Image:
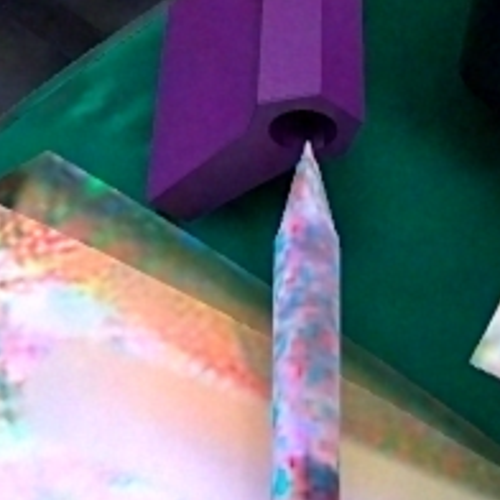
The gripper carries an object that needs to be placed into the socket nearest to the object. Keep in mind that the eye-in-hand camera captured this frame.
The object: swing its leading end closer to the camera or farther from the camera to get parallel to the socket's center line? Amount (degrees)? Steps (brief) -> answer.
If it were straight, the object would be seen about 52° from end-on
It's seen about 56° from end-on
Its back end leans 56 - 52 = 4° farther from the camera, so its leading end points closer to the camera
Final answer: 4° farther
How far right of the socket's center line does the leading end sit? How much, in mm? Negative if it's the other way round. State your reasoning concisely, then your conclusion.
Leading end at (307, 143), socket at (303, 130)
Gap along the axis ≈ 2.6 mm
Pushed straight in, it lands at (308, 128)
Its miss has a component of 5.1 px right
Scale that way ≈ 7.33 px/mm
Offset = 5.1 / 7.33 = 0.7 mm
Final answer: +0.7
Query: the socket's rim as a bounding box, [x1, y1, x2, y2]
[268, 110, 337, 150]
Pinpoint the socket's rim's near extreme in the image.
(303, 109)
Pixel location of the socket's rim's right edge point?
(337, 131)
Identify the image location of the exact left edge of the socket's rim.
(268, 130)
